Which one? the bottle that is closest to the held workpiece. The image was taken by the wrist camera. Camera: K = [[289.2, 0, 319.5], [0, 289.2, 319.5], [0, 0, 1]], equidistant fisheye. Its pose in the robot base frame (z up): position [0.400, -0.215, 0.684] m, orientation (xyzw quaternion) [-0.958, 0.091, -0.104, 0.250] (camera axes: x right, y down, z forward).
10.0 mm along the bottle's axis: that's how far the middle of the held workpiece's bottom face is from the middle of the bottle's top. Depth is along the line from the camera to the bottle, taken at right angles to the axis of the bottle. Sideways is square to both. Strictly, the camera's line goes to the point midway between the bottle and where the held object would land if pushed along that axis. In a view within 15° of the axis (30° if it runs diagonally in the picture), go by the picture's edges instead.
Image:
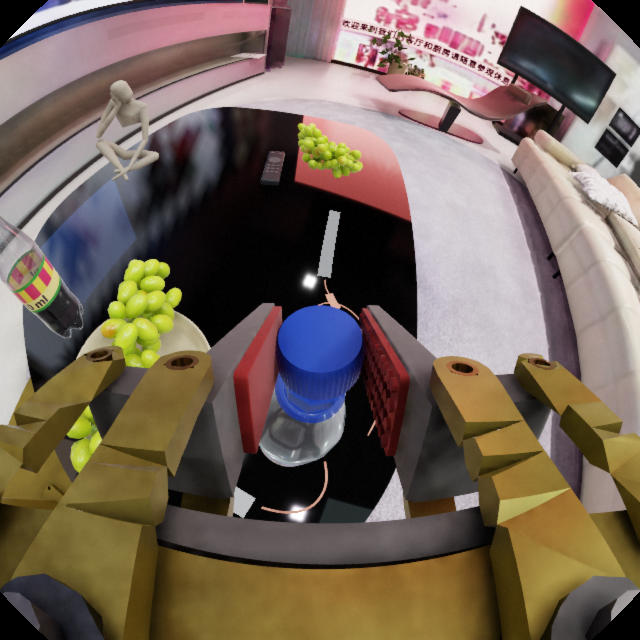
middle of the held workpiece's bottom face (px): (319, 362)
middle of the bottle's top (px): (316, 375)
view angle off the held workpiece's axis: 32 degrees
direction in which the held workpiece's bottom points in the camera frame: [-0.01, 0.65, 0.76]
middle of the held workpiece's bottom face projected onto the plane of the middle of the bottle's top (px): (315, 371)
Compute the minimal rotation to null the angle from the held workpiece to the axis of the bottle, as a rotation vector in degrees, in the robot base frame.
[12, 6, 0]
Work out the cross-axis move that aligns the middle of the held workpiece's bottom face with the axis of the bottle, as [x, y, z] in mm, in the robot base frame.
[-0.3, -1.8, 0.0]
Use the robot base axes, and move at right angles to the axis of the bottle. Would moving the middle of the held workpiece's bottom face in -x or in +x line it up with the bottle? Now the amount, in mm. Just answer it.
-x, 0.3 mm
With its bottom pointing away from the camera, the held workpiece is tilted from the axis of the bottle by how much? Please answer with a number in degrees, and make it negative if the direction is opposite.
-7
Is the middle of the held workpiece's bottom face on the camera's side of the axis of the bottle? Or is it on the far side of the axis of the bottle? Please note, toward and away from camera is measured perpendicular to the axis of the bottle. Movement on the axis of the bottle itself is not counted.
far side
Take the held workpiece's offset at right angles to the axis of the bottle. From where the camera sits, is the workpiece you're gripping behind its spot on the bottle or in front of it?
Behind
